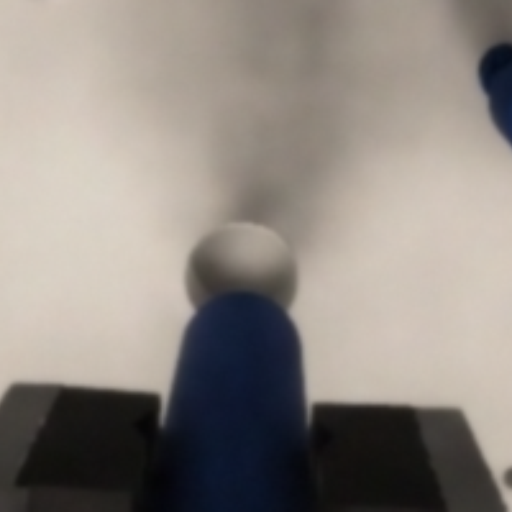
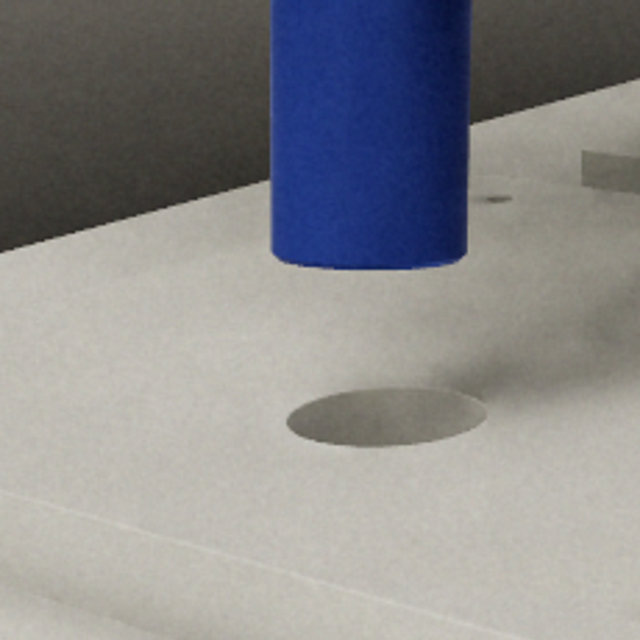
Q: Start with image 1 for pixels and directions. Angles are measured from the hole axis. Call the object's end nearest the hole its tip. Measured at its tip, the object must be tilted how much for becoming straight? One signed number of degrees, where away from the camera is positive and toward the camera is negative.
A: -7°

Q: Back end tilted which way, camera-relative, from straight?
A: Toward the camera.

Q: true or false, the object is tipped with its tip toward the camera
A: false

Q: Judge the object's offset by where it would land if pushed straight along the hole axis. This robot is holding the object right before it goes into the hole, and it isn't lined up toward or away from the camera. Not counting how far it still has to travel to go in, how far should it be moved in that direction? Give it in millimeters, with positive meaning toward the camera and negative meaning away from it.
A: +2 mm
